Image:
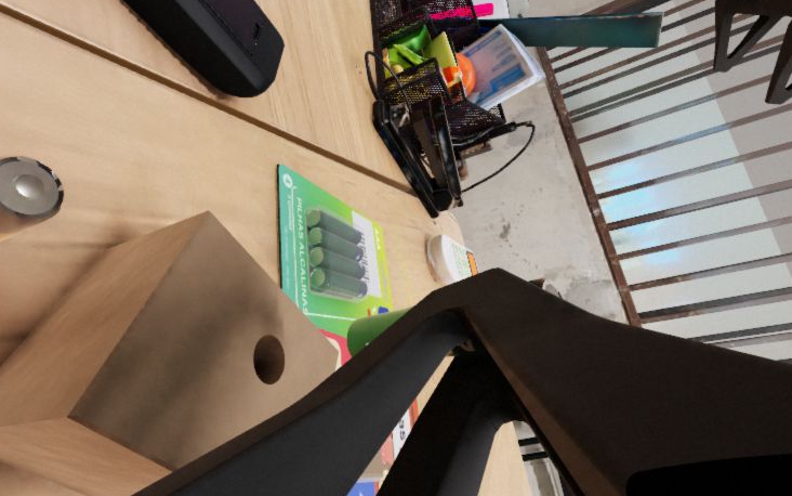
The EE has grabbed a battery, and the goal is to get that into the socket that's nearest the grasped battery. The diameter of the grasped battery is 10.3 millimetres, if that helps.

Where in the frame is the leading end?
(361, 341)
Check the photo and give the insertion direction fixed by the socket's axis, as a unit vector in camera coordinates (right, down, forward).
[-0.89, 0.27, 0.37]
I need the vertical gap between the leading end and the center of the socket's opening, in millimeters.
26.3 mm
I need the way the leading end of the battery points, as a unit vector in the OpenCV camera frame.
[-0.72, 0.31, 0.62]
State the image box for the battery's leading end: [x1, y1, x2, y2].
[345, 318, 377, 366]
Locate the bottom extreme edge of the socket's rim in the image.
(272, 384)
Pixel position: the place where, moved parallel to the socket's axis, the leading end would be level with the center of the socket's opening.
(269, 358)
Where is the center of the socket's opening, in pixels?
(269, 359)
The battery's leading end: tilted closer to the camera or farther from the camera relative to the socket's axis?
farther
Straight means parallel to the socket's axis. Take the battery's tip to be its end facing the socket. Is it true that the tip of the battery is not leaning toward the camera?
Yes
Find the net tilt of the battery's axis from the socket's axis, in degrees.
17.7°
